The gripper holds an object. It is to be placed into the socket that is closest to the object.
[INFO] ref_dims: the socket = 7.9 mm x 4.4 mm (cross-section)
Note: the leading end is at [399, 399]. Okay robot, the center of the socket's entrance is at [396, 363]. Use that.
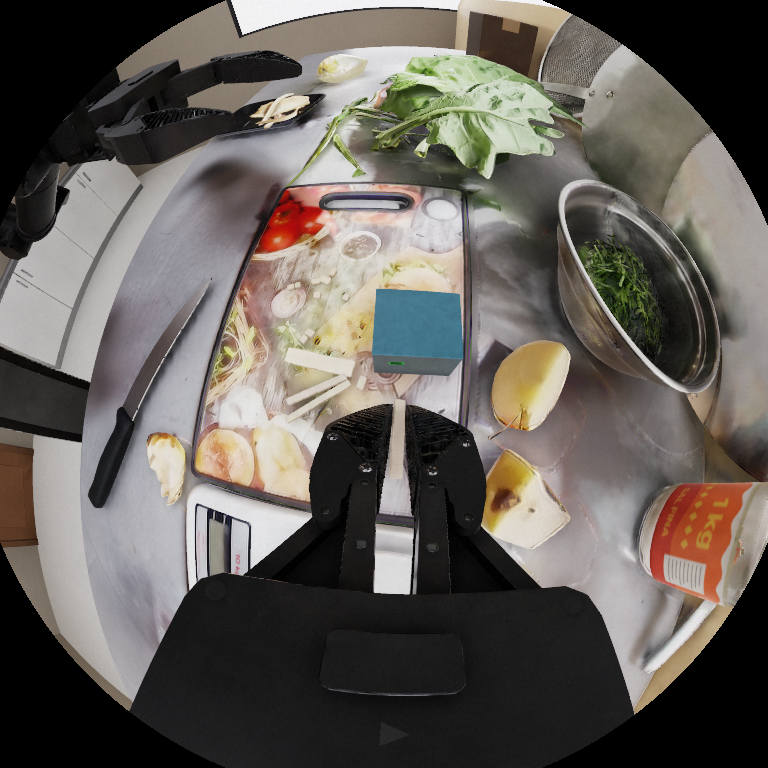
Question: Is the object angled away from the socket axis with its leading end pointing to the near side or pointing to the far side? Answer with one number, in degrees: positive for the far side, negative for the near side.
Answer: 1

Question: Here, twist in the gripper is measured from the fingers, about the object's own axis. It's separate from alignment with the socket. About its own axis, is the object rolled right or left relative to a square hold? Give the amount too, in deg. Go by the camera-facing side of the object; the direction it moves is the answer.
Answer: Unclear from this view: somewhere between 5 deg right and 44 deg right. I'd look again from closer, or from another side.

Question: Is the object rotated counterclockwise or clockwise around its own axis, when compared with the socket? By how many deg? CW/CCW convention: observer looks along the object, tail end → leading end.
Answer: Can't tell exactly from this view: somewhere between 30 deg clockwise and 8 deg counterclockwise. I'd look again from closer, or from another side.

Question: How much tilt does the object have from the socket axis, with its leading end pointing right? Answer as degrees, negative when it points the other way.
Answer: 0

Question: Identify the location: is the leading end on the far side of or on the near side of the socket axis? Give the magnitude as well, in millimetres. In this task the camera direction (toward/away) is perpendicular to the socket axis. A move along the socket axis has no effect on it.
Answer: near side, 0.4 mm

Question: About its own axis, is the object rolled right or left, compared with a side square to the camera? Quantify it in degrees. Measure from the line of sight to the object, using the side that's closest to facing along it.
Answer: Unclear from this view: somewhere between 2 deg right and 41 deg right. A closer look or another angle would help.
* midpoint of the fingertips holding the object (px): [399, 411]
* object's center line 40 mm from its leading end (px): [396, 468]
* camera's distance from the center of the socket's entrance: 17.5 cm
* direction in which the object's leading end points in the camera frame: [0.06, -0.97, 0.25]
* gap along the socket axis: 22.5 mm
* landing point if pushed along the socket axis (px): [400, 363]
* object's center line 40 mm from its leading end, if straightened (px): [396, 468]
